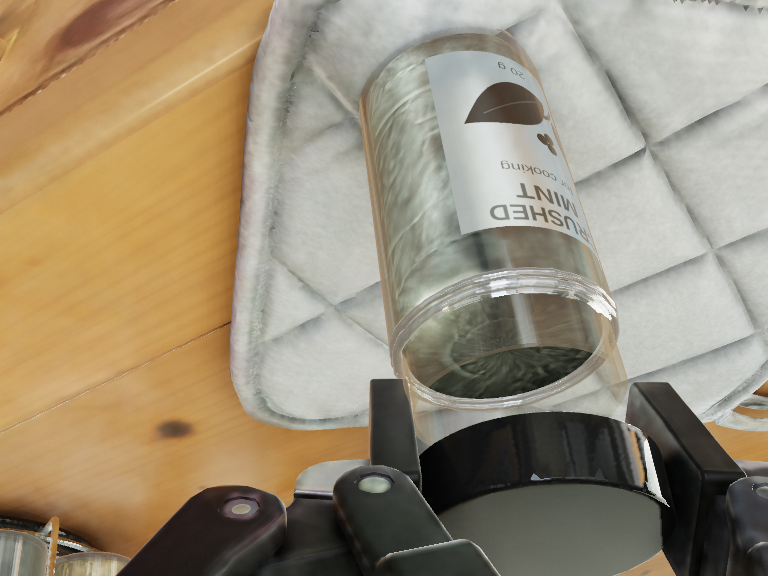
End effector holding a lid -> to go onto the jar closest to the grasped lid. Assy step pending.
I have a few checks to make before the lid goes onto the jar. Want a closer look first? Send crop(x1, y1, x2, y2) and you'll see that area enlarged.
crop(350, 196, 730, 576)
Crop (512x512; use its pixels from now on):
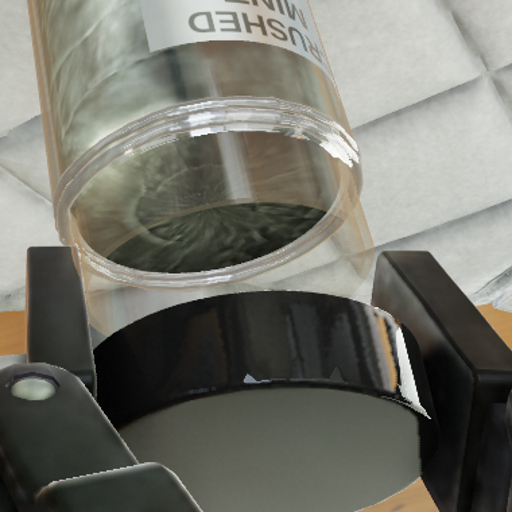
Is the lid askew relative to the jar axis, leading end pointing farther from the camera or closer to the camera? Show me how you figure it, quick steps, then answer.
Leading end at [246, 378]
10 mm back along its center line: [256, 450]
If it were straight, that would be at [262, 451]
The difference has a component of 1.4 px closer to the camera
At about 2.9 px/mm, that's 1.4 / 2.9 = 0.5 mm
Its tail end leans asin(0.5 / 10) = 3° that way, so its leading end points farther from the camera
=> Farther
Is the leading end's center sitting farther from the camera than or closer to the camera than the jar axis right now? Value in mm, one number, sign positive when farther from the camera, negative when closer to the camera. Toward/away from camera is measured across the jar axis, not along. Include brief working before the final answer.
Leading end at [246, 378], jar at [225, 282]
Gap along the axis ≈ 11.7 mm
Pushed straight on, it lands at [228, 301]
Its miss has a component of 19.1 px farther from the camera
Scale that way ≈ 3.49 px/mm
Offset = 19.1 / 3.49 = 5.5 mm
=> 5.5
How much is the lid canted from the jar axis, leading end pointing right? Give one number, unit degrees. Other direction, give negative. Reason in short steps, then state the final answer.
Leading end at [246, 378]
10 mm back along its center line: [256, 450]
If it were straight, that would be at [262, 451]
The difference has a component of 5.4 px left
At about 7.93 px/mm, that's 5.4 / 7.93 = 0.7 mm
Its tail end leans asin(0.7 / 10) = 4° that way, so its leading end points right
=> 4
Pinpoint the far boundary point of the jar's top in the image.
[240, 347]
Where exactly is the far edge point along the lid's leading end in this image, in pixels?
[261, 448]
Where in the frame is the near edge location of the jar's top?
[207, 203]
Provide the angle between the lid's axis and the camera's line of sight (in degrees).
63
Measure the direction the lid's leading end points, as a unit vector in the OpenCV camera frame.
[-0.02, -0.77, 0.64]
